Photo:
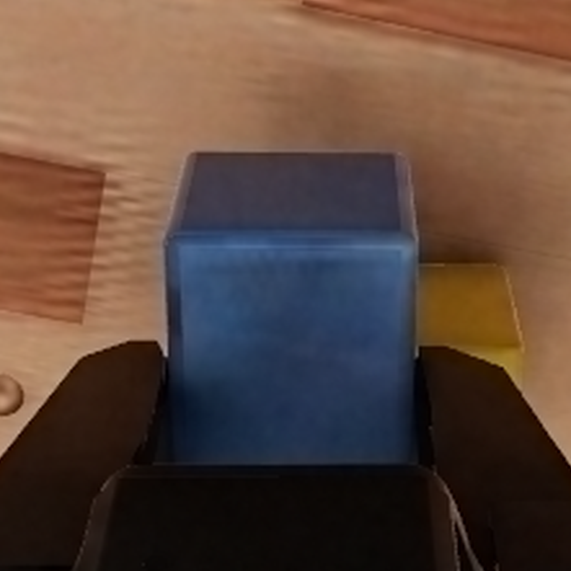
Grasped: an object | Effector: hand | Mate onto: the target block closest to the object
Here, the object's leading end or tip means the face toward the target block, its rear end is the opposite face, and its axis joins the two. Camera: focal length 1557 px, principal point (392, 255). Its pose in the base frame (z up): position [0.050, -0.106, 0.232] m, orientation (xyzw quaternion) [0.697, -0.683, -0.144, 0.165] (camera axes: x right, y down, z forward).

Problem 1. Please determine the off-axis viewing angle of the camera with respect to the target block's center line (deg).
32 degrees
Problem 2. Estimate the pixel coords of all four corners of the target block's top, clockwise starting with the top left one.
(326, 344), (524, 347), (512, 520), (324, 519)
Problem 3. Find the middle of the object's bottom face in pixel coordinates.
(297, 353)
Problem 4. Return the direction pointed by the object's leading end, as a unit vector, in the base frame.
[-0.01, 0.01, -1.00]
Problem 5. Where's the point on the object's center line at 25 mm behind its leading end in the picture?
(292, 449)
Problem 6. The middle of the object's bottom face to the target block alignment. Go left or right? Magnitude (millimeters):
Right, 17.9 mm
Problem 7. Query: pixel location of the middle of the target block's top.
(422, 435)
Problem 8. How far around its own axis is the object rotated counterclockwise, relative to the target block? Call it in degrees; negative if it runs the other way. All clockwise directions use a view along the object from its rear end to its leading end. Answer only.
0
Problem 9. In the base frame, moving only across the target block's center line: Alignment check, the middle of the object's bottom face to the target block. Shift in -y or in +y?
-y
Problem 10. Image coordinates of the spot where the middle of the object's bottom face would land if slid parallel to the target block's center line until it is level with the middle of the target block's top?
(299, 312)
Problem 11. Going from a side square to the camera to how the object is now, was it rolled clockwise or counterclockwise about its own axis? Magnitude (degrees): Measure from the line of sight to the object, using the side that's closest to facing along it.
Counterclockwise, 3 degrees
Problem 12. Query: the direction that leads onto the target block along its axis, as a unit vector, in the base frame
[0.00, 0.00, -1.00]
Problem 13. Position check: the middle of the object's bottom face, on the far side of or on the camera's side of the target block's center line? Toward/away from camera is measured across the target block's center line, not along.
Camera's side
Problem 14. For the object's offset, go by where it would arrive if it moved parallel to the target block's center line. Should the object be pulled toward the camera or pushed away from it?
pushed
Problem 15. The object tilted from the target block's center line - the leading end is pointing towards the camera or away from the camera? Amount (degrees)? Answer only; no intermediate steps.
0 degrees
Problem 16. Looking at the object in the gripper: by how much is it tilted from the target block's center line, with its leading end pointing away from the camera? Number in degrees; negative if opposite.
0
